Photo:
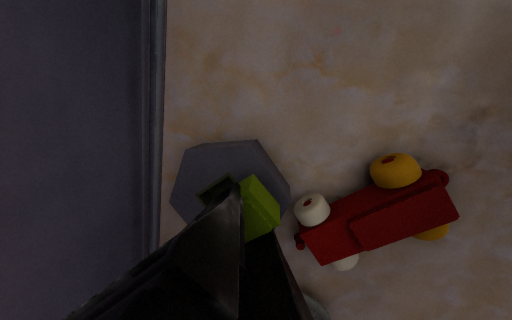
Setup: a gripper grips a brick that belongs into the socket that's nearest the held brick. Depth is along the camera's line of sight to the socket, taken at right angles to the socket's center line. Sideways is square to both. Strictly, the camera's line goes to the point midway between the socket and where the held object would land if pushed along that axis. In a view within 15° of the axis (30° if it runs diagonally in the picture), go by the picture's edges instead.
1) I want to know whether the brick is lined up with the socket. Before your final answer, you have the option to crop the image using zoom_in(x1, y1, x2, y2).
zoom_in(160, 100, 370, 310)
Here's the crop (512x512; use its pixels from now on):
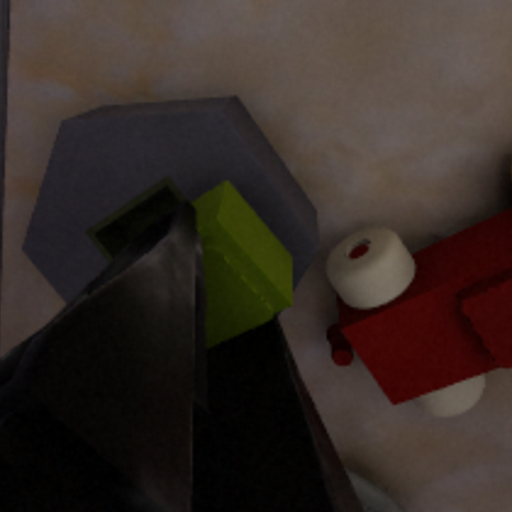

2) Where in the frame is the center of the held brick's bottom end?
(218, 243)

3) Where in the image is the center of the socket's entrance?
(159, 249)

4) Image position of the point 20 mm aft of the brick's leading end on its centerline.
(206, 292)

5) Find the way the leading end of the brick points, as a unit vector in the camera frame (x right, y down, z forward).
[0.11, -0.42, 0.90]

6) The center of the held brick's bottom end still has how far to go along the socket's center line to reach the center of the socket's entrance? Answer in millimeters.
5.6 mm

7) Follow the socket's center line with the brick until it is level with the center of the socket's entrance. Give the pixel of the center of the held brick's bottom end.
(222, 234)

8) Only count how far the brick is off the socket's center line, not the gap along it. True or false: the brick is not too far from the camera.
True

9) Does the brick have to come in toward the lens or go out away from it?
out

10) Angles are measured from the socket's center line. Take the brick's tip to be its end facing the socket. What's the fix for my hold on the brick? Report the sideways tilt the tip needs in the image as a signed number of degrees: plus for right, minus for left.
7°

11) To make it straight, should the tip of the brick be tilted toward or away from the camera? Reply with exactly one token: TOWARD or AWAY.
AWAY
